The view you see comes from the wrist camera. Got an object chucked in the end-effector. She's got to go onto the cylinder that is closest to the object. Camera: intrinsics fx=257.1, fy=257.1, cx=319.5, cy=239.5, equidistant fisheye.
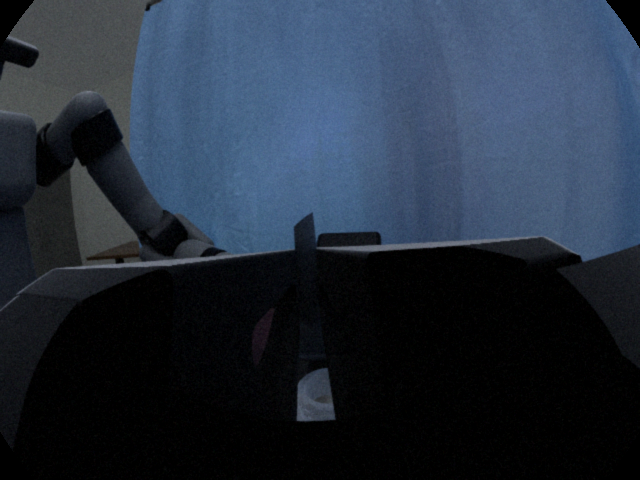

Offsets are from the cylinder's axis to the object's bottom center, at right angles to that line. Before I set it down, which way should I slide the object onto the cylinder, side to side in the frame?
Right

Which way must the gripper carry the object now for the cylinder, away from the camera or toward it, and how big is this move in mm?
Toward the camera, 8.4 mm.

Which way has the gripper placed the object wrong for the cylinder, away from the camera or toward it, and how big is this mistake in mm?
Away from the camera, 8.4 mm.
